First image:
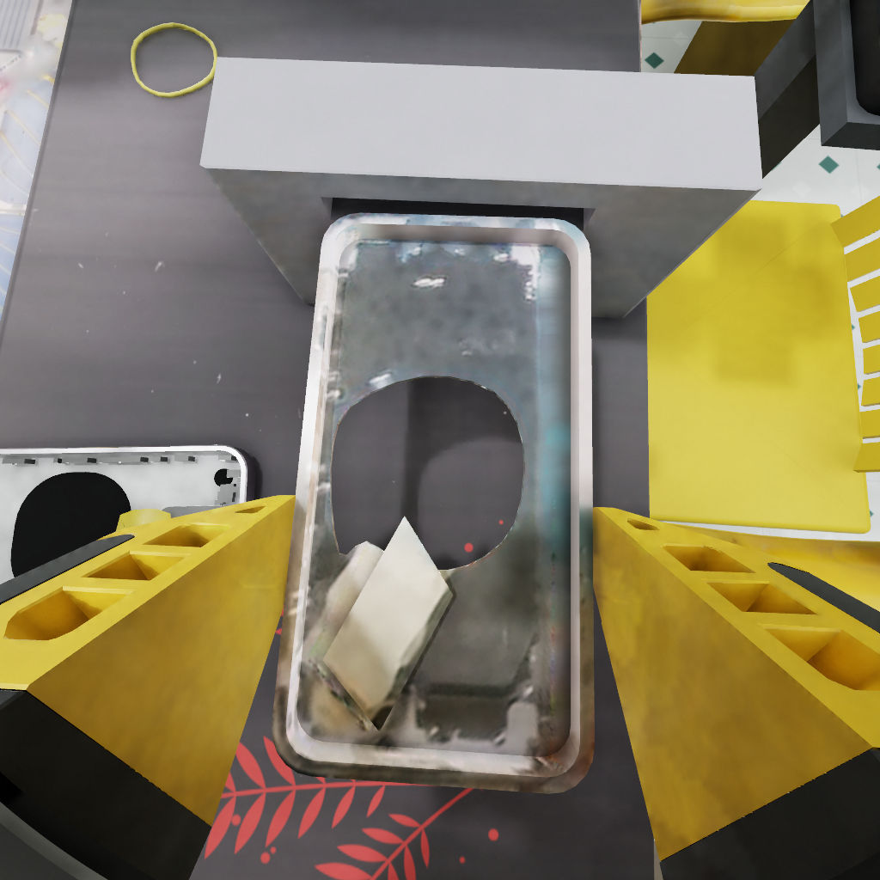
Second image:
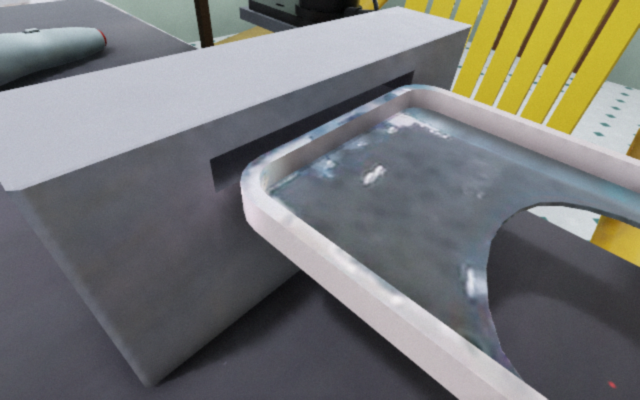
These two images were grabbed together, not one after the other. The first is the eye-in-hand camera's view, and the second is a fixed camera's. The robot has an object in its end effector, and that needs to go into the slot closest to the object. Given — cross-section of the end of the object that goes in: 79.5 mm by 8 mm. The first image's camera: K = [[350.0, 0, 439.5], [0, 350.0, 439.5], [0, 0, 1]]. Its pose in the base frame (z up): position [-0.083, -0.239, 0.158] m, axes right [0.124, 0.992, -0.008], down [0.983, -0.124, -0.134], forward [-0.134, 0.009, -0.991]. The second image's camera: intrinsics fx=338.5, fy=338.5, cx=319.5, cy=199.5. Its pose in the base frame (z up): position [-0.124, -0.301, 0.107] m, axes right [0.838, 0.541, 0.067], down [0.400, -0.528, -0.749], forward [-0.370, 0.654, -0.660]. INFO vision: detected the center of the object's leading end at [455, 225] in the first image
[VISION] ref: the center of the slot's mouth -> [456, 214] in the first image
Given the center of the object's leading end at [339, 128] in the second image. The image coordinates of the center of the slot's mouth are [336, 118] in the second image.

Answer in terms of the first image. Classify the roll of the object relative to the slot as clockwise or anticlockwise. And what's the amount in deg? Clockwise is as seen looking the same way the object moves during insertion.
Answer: Anticlockwise, 1°
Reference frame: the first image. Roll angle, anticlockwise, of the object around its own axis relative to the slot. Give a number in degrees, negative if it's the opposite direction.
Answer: 1
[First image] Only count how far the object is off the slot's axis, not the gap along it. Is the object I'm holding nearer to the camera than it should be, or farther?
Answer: It's farther than it should be.
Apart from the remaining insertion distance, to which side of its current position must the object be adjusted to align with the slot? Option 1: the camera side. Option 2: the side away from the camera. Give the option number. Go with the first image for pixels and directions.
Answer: 1
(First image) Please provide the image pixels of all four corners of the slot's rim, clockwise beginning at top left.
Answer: [320, 196], [595, 208], [583, 230], [330, 219]
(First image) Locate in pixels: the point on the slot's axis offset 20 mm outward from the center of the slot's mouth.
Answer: [453, 275]
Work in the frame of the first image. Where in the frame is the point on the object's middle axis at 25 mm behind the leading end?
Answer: [452, 300]
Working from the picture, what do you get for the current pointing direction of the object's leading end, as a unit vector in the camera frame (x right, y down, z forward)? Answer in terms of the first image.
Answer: [0.05, -0.99, 0.13]
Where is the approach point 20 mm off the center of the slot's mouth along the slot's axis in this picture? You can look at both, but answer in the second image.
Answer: [396, 147]
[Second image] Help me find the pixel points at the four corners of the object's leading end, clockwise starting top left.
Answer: [240, 165], [407, 83], [401, 105], [244, 193]
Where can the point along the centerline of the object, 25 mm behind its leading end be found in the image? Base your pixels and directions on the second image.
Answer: [416, 167]
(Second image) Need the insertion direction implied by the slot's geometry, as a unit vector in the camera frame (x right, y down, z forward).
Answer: [-0.73, -0.49, 0.48]
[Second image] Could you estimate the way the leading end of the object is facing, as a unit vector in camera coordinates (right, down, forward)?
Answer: [-0.73, -0.49, 0.48]
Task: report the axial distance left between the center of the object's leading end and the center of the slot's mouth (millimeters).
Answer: 2 mm
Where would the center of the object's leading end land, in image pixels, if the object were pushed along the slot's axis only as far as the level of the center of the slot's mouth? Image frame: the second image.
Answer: [335, 126]
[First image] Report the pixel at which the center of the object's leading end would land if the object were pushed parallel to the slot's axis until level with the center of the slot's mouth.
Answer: [456, 220]
